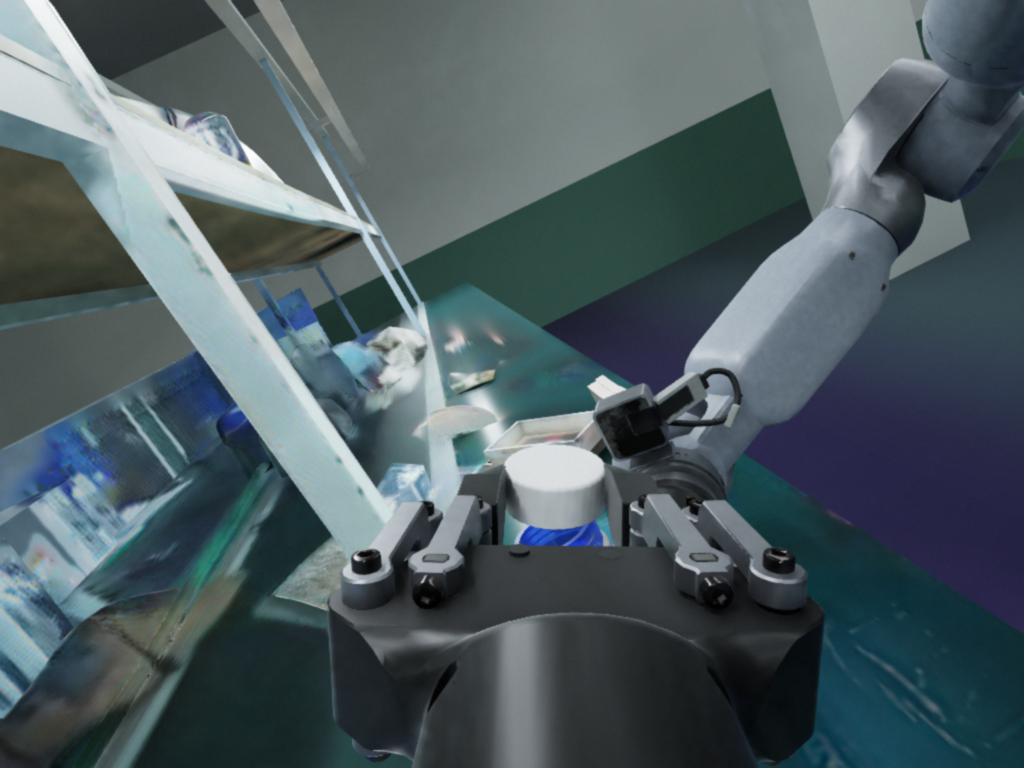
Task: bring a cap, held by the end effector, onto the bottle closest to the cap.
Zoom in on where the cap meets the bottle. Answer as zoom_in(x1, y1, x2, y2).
zoom_in(470, 420, 650, 600)
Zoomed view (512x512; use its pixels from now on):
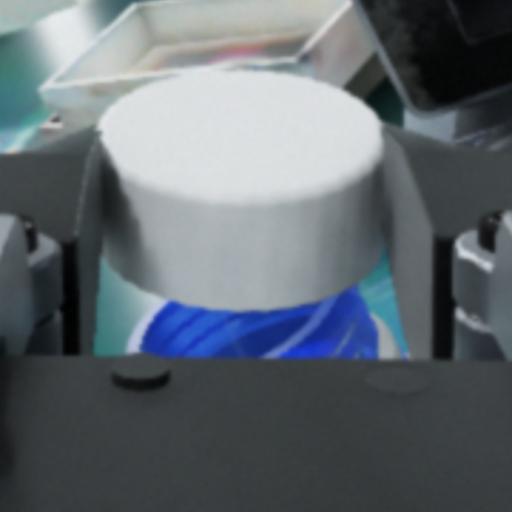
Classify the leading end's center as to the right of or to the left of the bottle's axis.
right
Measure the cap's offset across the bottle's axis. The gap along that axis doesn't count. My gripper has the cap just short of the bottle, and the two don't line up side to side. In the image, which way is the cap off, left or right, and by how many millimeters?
Right, 5.3 mm
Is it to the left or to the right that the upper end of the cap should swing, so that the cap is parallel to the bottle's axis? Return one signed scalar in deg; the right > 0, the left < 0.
-23.0
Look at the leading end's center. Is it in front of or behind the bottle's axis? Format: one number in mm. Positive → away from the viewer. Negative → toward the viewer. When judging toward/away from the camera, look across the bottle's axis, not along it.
+2.3
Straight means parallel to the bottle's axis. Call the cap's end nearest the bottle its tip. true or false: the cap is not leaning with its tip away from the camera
false
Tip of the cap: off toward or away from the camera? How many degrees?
Away, 6.7°
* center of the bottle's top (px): (232, 313)
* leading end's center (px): (240, 234)
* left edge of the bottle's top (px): (126, 366)
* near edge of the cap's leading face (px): (272, 311)
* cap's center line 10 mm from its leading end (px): (240, 164)
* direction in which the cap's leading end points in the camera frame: [0.02, 0.95, 0.32]
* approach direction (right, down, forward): [0.42, 0.87, 0.25]
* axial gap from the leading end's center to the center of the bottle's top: 8.1 mm
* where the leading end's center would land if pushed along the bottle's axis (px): (265, 286)
